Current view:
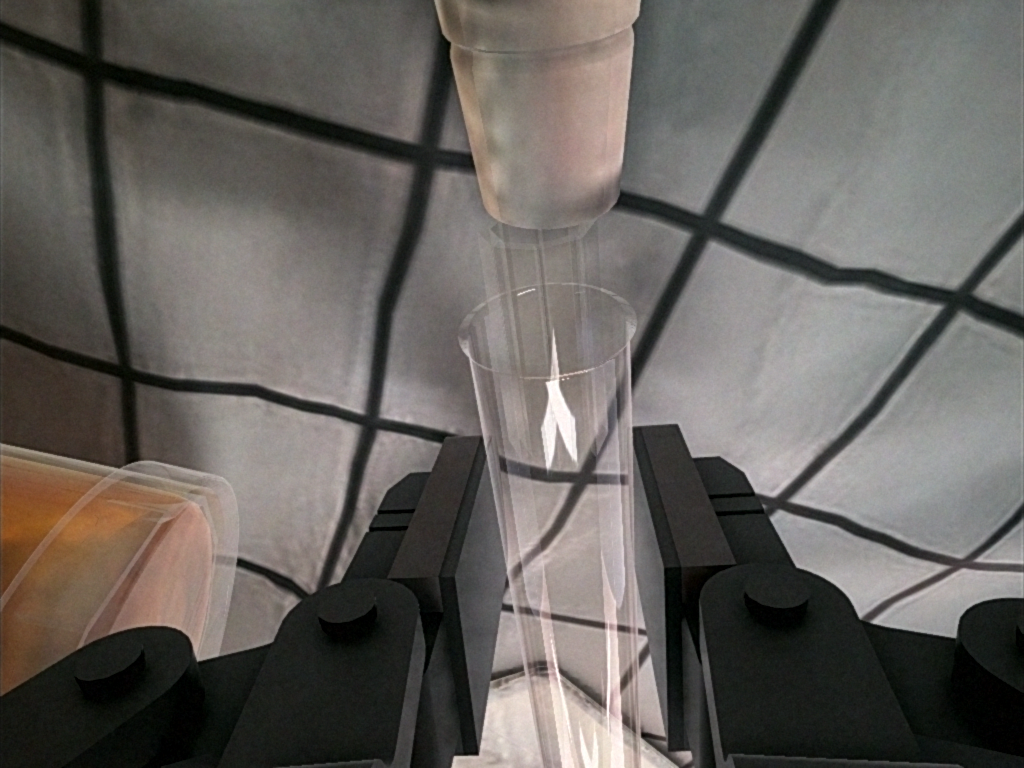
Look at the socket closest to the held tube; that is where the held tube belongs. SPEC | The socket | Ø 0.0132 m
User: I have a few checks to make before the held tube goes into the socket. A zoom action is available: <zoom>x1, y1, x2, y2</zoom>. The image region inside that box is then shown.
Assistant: <zoom>320, 70, 740, 490</zoom>
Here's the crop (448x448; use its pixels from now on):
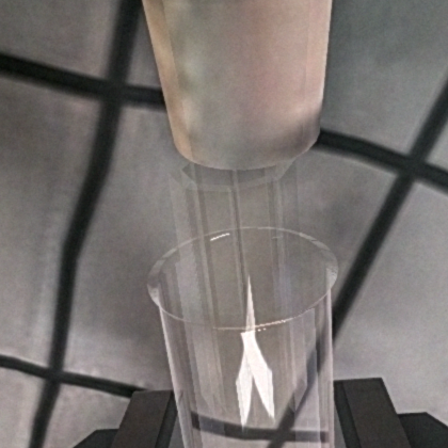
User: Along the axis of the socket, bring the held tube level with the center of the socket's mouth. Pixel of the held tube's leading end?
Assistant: x=230, y=152
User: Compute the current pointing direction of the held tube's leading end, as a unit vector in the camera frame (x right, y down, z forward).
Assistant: [-0.11, -0.81, -0.57]
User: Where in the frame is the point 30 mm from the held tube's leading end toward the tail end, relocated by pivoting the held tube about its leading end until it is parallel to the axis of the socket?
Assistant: x=248, y=380
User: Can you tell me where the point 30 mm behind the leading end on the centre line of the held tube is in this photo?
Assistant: x=254, y=394
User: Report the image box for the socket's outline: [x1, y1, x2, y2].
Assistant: [182, 109, 310, 168]
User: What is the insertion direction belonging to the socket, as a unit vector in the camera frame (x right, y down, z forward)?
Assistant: [-0.09, -0.76, -0.64]
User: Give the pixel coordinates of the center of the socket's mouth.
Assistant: x=246, y=136
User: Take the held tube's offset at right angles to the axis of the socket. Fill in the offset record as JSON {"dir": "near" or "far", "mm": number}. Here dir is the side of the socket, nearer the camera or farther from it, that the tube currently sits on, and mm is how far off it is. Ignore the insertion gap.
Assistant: {"dir": "near", "mm": 3.1}
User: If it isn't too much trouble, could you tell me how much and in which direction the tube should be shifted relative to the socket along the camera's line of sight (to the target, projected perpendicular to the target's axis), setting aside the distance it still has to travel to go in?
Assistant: 3.1 mm away from the camera
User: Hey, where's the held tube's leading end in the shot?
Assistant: x=231, y=165
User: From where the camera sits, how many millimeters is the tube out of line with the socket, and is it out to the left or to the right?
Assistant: 1.8 mm, to the left
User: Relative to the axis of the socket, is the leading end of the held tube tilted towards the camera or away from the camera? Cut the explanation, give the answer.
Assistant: away
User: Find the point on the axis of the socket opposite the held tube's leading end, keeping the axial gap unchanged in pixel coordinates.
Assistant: x=247, y=149
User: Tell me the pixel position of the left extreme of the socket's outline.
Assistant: x=181, y=142
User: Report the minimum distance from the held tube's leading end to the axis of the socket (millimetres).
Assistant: 3.6 mm
